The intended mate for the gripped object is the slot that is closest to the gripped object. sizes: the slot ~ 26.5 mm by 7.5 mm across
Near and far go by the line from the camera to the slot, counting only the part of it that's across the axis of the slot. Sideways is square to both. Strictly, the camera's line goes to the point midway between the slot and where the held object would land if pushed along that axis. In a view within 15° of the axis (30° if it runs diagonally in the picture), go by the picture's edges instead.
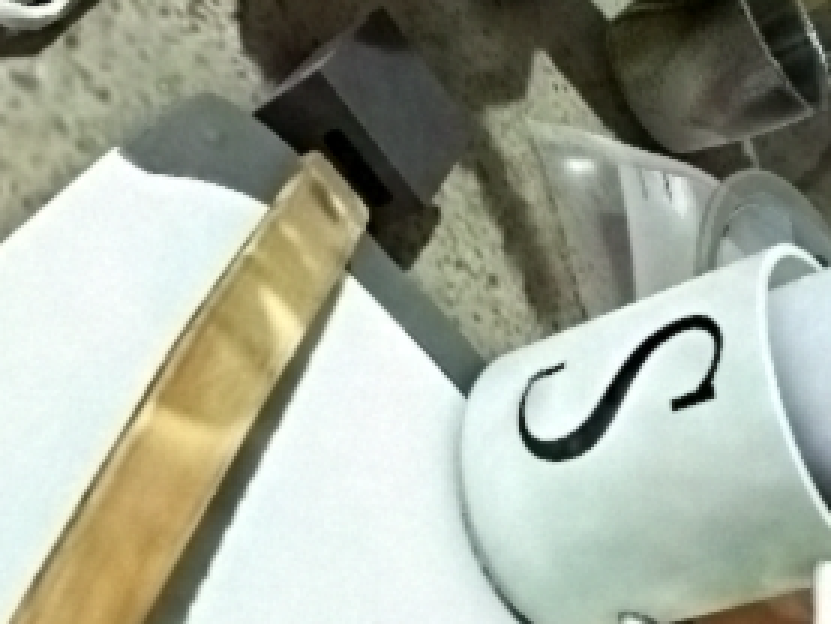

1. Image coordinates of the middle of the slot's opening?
(357, 168)
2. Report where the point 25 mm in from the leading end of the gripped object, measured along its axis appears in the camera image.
(315, 221)
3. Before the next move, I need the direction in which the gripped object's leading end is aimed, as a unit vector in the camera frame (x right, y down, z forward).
[0.07, -0.36, 0.93]
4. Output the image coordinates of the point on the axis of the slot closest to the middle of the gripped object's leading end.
(339, 191)
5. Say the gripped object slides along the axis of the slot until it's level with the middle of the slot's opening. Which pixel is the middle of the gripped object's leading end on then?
(355, 161)
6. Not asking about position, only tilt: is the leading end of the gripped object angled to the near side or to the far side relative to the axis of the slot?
far side
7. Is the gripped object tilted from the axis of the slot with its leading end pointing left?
yes
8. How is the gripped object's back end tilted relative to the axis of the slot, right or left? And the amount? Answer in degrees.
3.3° right
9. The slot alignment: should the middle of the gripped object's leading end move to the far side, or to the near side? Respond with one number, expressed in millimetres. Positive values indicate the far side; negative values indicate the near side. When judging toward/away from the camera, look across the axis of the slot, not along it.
+1.4
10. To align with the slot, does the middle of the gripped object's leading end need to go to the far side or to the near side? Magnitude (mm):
1.4 mm to the far side
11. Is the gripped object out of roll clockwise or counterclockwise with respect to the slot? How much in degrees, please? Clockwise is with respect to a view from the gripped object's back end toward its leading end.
2.1° counterclockwise
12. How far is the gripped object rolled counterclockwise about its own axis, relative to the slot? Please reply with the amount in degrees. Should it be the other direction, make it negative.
+2.1
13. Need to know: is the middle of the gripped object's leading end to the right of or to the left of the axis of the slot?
left
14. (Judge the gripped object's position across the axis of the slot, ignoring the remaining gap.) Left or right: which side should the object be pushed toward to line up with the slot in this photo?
right
